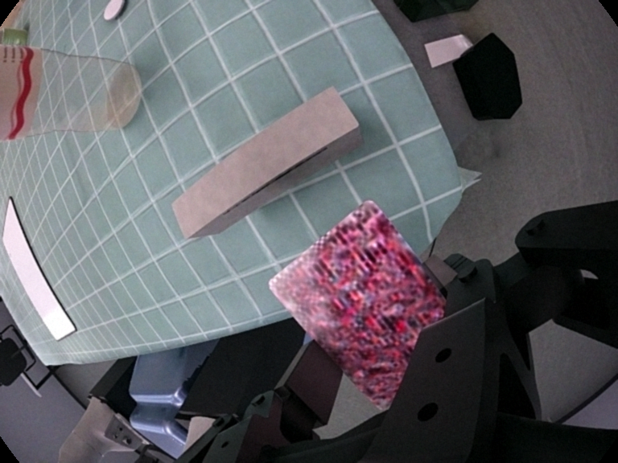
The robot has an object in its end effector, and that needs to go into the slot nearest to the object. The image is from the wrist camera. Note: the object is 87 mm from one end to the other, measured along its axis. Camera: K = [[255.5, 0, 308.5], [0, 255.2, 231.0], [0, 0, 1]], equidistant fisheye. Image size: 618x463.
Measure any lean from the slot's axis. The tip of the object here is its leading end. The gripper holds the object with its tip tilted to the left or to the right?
The tip is tilted to the left.
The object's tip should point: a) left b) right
b
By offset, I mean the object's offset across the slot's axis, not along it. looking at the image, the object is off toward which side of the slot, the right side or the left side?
the right side
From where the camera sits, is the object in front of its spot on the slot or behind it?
in front
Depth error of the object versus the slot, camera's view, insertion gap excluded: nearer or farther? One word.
nearer
